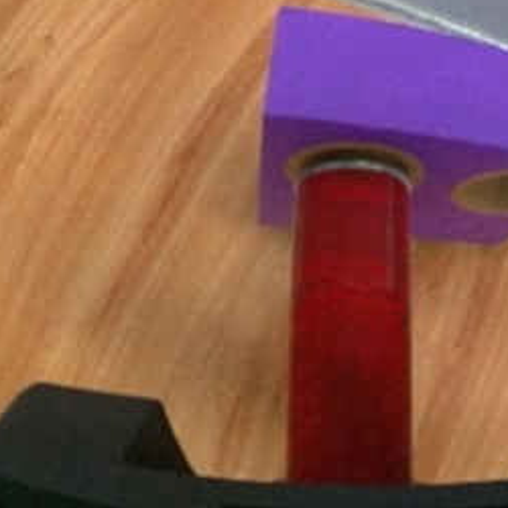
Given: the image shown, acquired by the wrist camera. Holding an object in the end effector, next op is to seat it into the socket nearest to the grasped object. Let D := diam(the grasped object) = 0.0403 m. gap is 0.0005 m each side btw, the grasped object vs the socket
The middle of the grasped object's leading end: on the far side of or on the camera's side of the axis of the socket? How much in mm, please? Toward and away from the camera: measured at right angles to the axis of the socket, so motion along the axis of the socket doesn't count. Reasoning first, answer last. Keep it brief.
Leading end at (352, 186), socket at (354, 174)
Gap along the axis ≈ 4.9 mm
Pushed straight in, it lands at (353, 173)
Its miss has a component of 0.5 px towards the camera
Scale that way ≈ 1.12 px/mm
Offset = 0.5 / 1.12 = 0.4 mm
Answer: camera's side, 0.4 mm

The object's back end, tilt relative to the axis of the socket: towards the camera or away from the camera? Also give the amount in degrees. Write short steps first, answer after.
If it were straight, the object would be seen about 68° from end-on
It's seen about 66° from end-on
Its back end leans 68 - 66 = 2° towards the camera, so its leading end points away from the camera
Answer: towards, 2 degrees
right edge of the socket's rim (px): (412, 176)
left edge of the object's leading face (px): (295, 185)
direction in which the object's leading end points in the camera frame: [0.01, -0.96, 0.29]
